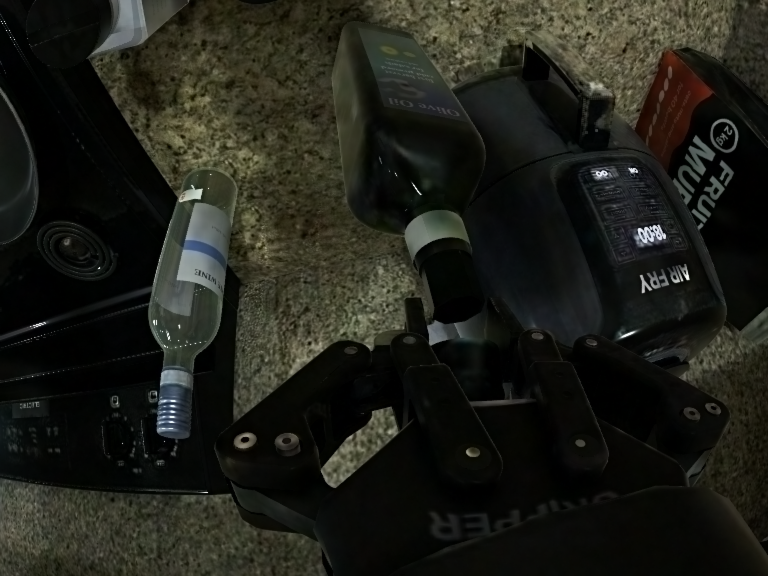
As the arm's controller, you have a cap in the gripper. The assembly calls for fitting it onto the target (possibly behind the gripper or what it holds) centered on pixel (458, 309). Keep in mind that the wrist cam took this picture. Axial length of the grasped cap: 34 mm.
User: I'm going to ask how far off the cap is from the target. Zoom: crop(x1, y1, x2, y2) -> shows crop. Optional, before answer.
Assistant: crop(360, 230, 530, 400)
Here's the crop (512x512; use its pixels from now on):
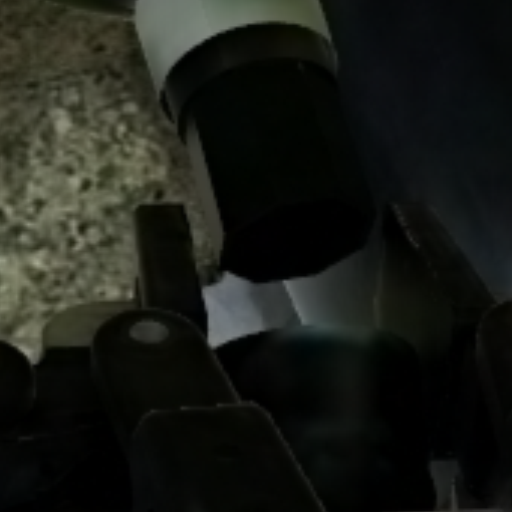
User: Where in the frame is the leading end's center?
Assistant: (302, 374)
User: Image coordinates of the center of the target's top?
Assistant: (298, 240)
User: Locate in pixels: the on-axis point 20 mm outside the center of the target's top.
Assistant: (331, 356)
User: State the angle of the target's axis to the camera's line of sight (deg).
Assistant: 61.1°
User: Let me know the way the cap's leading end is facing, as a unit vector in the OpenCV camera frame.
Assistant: [0.01, -0.84, 0.55]
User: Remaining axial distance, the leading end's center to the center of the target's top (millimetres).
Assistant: 27 mm
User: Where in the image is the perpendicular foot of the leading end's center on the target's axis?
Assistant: (343, 400)
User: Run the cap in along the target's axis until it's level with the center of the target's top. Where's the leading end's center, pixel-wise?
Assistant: (256, 205)
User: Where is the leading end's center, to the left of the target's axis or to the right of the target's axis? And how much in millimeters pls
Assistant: left, 5 mm
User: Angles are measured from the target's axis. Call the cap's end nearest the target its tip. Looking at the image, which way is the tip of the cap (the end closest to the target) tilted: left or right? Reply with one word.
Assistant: right
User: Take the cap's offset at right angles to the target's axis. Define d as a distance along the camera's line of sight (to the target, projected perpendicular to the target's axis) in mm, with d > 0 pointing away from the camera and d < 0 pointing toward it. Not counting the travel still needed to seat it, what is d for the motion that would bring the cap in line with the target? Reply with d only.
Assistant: 13
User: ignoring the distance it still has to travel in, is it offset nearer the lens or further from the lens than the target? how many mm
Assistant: nearer the lens, 13 mm
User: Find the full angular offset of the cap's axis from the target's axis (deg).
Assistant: 9.0°
